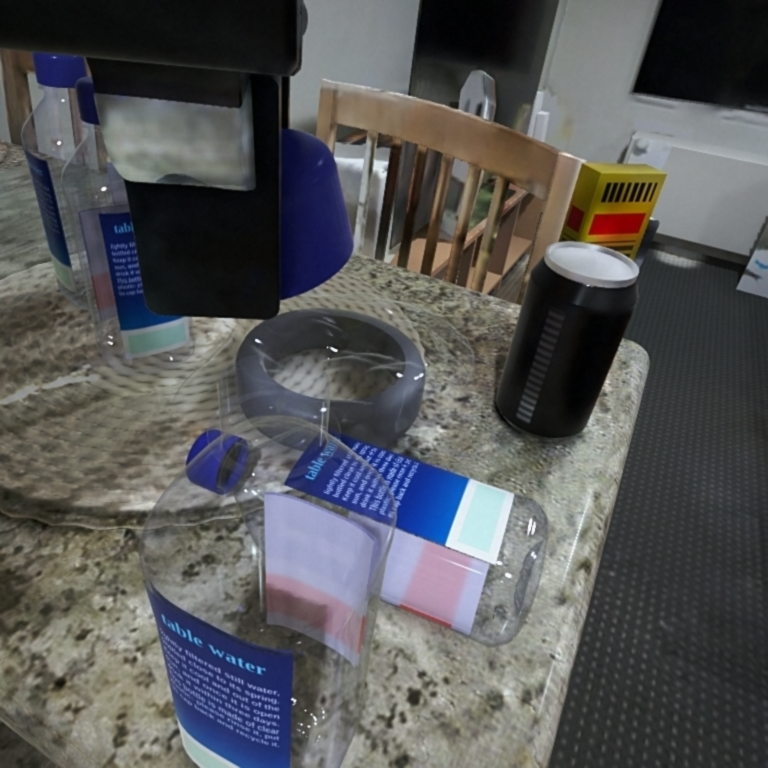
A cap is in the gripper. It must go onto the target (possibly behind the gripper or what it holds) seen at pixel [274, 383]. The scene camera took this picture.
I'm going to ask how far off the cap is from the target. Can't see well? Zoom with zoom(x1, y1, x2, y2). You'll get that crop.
zoom(90, 130, 440, 480)
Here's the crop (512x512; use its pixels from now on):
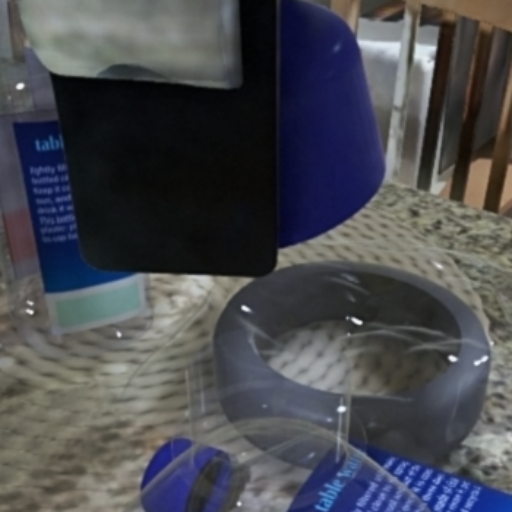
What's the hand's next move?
Tilt the cap's back end 15° right and 6° away from the camera, pivoting on its leading end. Shift the cap 1.5 mm away from the camera. Then slide it straight on.
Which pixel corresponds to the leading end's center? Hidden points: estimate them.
(270,186)
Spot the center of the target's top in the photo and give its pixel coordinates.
(270,370)
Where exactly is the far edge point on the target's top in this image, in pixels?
(270,325)
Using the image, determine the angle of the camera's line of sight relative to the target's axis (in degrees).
54
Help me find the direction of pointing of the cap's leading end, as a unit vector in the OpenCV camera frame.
[0.14, 0.71, 0.69]
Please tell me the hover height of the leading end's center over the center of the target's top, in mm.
31.5
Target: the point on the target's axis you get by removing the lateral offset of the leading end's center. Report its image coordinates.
(269,181)
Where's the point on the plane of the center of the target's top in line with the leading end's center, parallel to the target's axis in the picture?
(271,376)
